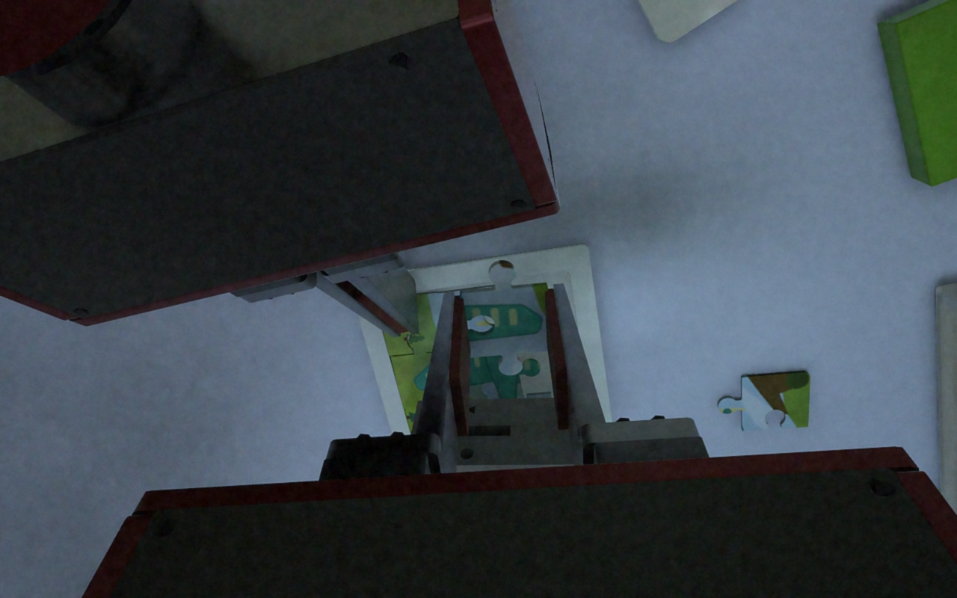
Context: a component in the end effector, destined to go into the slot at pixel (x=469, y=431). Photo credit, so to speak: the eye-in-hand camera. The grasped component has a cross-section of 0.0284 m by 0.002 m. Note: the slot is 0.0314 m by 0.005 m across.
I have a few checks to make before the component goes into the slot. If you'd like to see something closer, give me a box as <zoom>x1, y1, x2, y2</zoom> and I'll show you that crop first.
<zoom>320, 220, 600, 500</zoom>
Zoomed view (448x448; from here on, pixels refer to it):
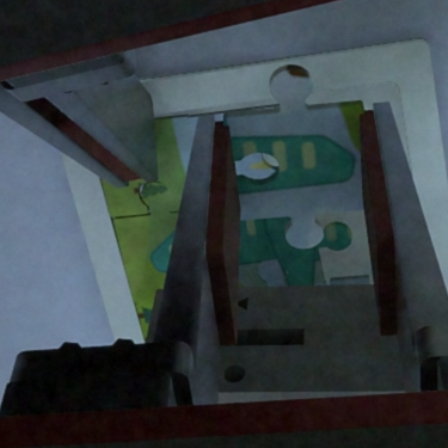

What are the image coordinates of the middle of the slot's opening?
[238, 337]

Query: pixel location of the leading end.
[305, 245]

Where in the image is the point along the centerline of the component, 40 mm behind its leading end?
[292, 104]

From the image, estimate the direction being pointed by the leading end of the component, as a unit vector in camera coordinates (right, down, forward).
[0.10, 0.78, 0.62]

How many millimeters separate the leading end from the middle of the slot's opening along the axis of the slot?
26 mm

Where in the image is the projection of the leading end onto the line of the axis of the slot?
[223, 260]

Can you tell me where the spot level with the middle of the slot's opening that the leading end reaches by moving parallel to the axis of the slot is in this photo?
[315, 323]

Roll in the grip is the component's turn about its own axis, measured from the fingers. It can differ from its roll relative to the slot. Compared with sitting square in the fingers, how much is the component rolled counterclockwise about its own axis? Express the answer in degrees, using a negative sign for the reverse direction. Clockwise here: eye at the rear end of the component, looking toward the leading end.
1

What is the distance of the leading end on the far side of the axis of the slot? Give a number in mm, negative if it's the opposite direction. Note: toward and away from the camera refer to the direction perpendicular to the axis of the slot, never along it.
1

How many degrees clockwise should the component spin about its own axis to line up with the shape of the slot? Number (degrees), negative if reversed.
6

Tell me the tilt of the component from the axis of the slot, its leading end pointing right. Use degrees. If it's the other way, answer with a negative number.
-1
